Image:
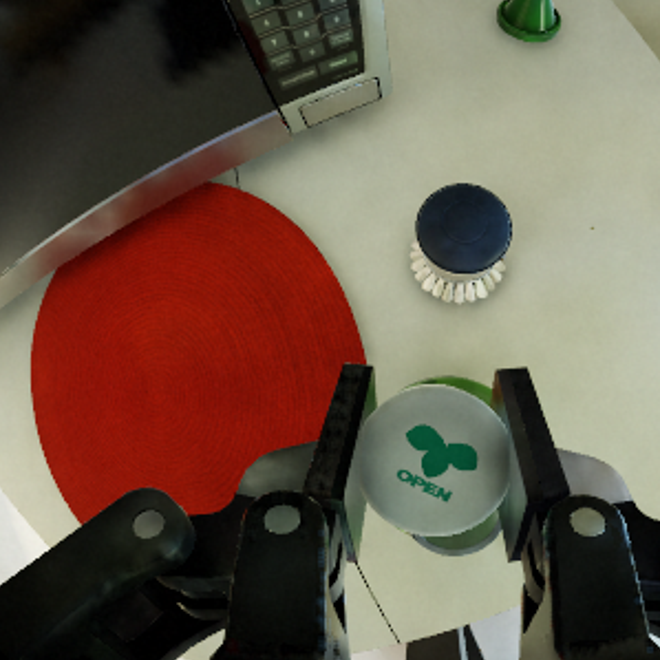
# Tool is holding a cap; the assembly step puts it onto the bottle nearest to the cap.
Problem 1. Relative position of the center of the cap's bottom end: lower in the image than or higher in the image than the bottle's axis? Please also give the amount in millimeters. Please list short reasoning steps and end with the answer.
Leading end at [432, 449], bottle at [455, 511]
Gap along the axis ≈ 6.8 mm
Pushed straight on, it lands at [433, 444]
Its miss has a component of 67.0 px up in the image
Scale that way ≈ 3.92 px/mm
Offset = 67.0 / 3.92 = 17.1 mm
Answer: 17.1 mm higher
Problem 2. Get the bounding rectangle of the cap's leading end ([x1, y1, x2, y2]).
[365, 383, 500, 512]
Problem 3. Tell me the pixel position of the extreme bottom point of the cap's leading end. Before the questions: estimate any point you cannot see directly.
[433, 512]
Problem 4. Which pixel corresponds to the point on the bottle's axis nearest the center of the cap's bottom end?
[457, 520]
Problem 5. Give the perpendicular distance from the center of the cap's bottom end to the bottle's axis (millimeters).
17.9
